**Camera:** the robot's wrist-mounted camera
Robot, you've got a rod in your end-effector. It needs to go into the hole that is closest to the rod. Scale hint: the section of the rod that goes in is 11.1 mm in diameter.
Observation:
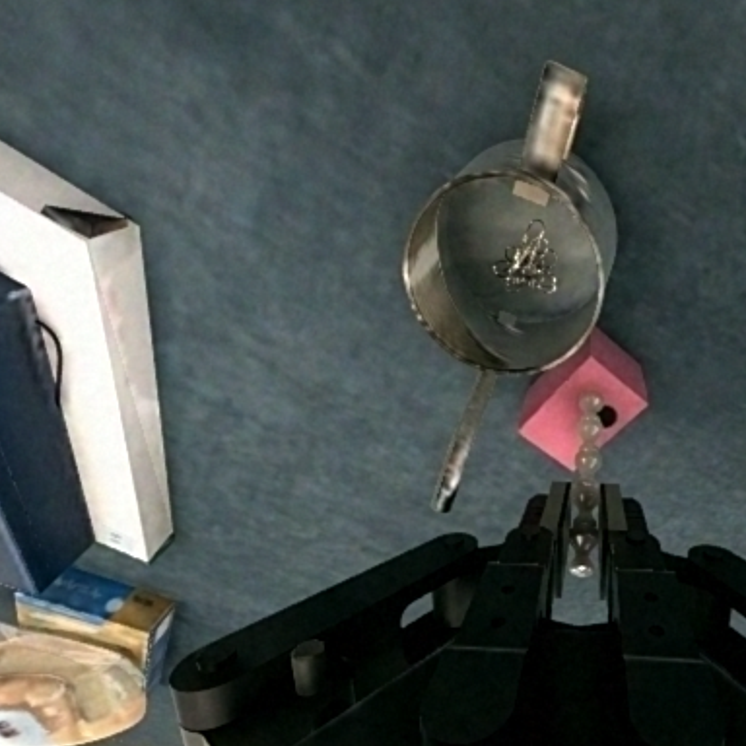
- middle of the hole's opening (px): [603, 416]
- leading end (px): [591, 398]
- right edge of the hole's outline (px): [617, 416]
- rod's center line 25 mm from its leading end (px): [589, 442]
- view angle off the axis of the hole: 32°
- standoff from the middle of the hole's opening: 2.0 mm
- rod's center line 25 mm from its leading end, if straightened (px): [591, 428]
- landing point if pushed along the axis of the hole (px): [591, 395]
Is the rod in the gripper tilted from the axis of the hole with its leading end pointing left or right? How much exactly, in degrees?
3° right
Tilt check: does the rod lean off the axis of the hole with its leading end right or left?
right
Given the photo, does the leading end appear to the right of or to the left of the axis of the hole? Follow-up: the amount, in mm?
5.4 mm left
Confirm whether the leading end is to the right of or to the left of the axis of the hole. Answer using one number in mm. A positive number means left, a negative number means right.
+5.4
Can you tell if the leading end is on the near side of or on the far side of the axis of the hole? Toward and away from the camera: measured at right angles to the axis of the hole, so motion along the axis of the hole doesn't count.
near side
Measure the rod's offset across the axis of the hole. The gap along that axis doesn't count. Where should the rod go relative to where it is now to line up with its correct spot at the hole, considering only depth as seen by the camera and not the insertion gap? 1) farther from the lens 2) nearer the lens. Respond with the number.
1
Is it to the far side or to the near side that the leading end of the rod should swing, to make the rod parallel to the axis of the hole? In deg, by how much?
18° to the far side
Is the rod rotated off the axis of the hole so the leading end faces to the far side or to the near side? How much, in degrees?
18° to the near side
